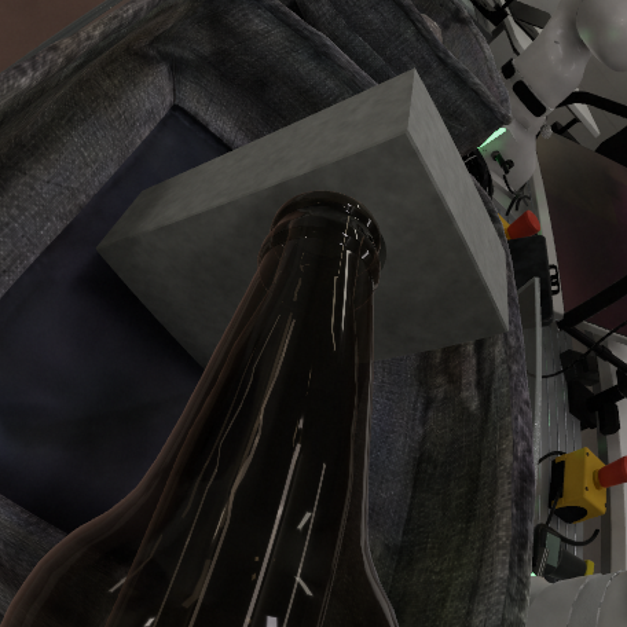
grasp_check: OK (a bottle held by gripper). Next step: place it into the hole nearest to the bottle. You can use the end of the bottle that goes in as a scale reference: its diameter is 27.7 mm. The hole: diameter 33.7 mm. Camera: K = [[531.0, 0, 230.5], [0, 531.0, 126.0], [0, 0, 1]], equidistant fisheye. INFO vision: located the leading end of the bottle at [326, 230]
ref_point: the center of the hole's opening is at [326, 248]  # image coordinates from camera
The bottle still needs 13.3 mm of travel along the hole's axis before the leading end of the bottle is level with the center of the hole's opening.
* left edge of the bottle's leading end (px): [274, 216]
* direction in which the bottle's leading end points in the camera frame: [0.28, -0.49, 0.82]
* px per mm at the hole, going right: 3.6

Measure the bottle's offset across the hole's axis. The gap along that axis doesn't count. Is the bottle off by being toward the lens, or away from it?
Toward the lens, 18.5 mm.

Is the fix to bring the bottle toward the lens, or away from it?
Away from the lens, 18.5 mm.
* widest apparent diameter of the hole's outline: 120 px
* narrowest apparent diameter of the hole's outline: 88 px
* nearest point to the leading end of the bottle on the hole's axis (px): [315, 282]

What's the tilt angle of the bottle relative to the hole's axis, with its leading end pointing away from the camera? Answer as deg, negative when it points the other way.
0.5
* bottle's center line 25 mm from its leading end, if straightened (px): [300, 308]
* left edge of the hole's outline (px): [268, 230]

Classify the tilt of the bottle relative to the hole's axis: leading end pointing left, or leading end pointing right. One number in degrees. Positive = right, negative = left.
-4.1

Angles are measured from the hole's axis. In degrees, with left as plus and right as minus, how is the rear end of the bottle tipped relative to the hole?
-4.1°
